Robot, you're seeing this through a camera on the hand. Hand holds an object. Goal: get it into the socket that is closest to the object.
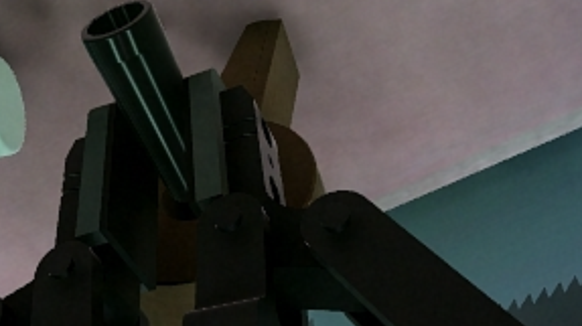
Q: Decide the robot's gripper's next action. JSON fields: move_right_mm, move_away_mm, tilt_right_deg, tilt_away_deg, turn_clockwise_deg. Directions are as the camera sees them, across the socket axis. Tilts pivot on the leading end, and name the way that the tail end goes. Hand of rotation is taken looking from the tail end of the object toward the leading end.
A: {"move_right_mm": -0.4, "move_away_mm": 13.7, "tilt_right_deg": 2, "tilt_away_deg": -6, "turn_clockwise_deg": 0}
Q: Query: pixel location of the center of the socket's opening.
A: [197, 192]
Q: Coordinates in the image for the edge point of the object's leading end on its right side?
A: [221, 172]
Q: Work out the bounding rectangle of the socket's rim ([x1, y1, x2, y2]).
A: [160, 165, 235, 220]
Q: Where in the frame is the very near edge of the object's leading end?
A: [202, 198]
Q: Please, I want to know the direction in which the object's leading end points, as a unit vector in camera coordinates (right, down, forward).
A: [0.39, 0.79, 0.48]
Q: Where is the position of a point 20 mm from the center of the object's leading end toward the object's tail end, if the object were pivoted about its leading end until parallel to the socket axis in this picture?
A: [165, 115]
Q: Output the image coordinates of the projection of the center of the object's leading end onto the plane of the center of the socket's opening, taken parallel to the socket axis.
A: [213, 224]
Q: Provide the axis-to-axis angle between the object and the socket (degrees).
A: 6
